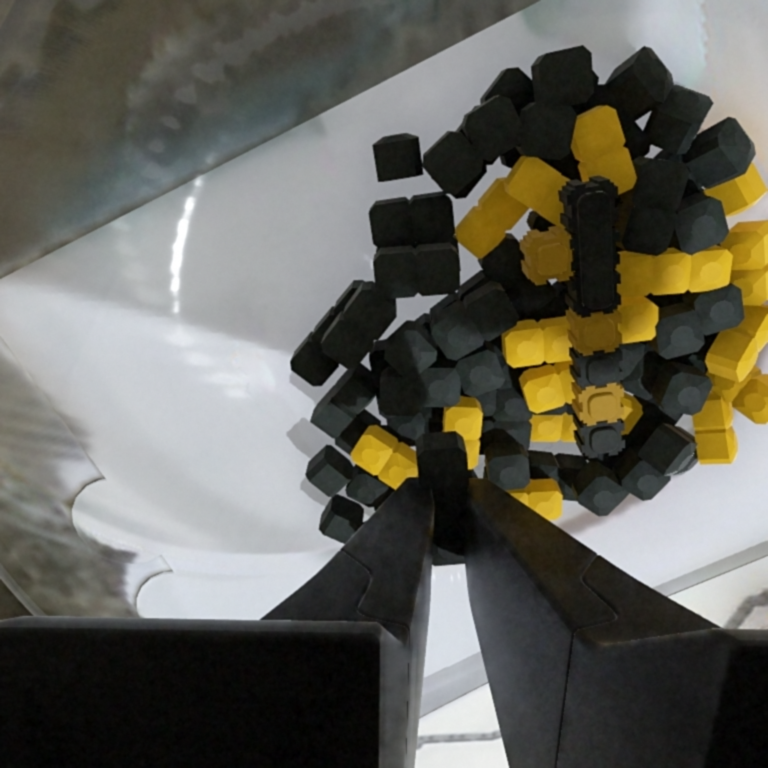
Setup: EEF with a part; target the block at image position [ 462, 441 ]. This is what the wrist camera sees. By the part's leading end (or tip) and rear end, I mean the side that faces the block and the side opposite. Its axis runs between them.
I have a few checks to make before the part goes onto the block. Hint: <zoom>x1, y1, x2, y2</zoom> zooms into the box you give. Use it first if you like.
<zoom>280, 350, 530, 600</zoom>
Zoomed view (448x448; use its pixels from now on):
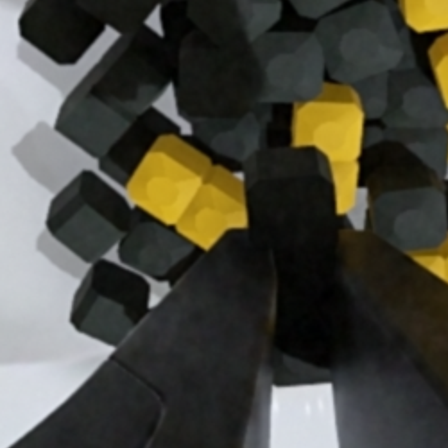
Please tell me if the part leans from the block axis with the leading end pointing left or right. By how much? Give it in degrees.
1 degree left
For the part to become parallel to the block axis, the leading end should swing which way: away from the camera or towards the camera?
towards
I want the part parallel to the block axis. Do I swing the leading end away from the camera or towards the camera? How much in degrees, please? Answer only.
3 degrees towards
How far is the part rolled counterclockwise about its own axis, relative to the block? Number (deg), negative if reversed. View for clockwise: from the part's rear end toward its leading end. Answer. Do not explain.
8
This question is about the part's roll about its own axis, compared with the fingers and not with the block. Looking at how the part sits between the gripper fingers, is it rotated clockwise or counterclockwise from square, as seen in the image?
Counterclockwise
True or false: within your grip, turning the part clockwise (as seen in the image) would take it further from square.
False
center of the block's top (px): [326, 163]
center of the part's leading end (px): [293, 250]
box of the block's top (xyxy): [292, 105, 363, 218]
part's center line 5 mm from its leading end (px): [296, 277]
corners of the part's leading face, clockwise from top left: [240, 151], [327, 143], [341, 343], [261, 349]
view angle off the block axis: 29 degrees
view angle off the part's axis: 31 degrees
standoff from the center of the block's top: 17 mm
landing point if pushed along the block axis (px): [283, 168]
